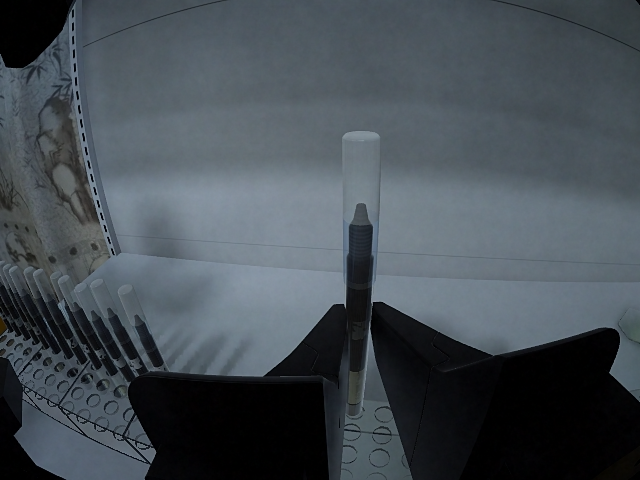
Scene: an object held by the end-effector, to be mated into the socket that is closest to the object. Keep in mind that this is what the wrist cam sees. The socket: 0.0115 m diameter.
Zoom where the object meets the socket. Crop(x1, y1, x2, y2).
crop(300, 350, 420, 470)
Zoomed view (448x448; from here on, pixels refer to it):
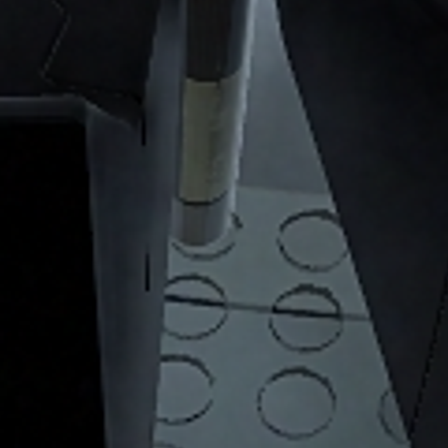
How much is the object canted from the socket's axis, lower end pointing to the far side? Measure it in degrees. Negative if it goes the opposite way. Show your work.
Lower end at [196, 220]
30 mm back along its center line: [204, 104]
If it were straight, that would be at [206, 91]
The difference has a component of 13.0 px to the near side
At about 6.59 px/mm, that's 13.0 / 6.59 = 2.0 mm
Its top leans asin(2.0 / 30) = 4° that way, so its lower end points to the far side
Answer: +4
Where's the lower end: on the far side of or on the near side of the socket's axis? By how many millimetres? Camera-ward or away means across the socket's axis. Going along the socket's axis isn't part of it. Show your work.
Lower end at [196, 220], socket at [190, 304]
Gap along the axis ≈ 34.2 mm
Pushed straight in, it lands at [187, 326]
Its miss has a component of 21.7 px to the near side
Scale that way ≈ 5.31 px/mm
Offset = 21.7 / 5.31 = 4.1 mm
Answer: 4.1 mm to the near side
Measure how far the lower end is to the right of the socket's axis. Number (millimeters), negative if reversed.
-0.1
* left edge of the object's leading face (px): [161, 218]
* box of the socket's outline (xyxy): [154, 274, 226, 335]
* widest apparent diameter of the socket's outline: 73 px
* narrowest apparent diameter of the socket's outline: 61 px
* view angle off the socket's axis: 27°
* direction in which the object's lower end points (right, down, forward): [0.05, 0.85, 0.52]
